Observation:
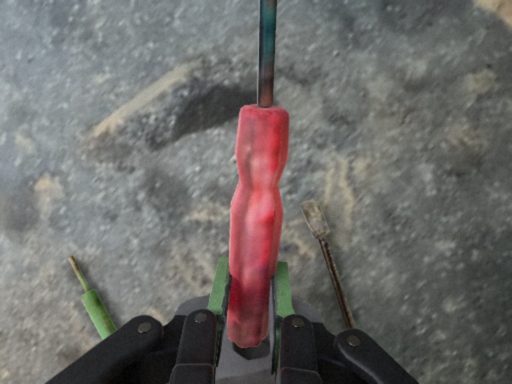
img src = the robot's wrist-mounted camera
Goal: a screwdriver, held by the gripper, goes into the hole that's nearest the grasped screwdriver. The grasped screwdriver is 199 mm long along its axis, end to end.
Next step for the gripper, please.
Swing the screwdriver's rear end 8.3 deg to the left, pivoting on its leading end. Shift the screwdriver 3.6 mm to the right and 9.6 mm further from the camera. Then slide it straight in.
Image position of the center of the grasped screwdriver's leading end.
(247, 331)
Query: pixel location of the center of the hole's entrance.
(253, 336)
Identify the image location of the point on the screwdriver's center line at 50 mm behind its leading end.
(251, 262)
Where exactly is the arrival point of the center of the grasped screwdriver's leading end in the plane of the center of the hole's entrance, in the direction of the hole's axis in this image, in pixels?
(250, 352)
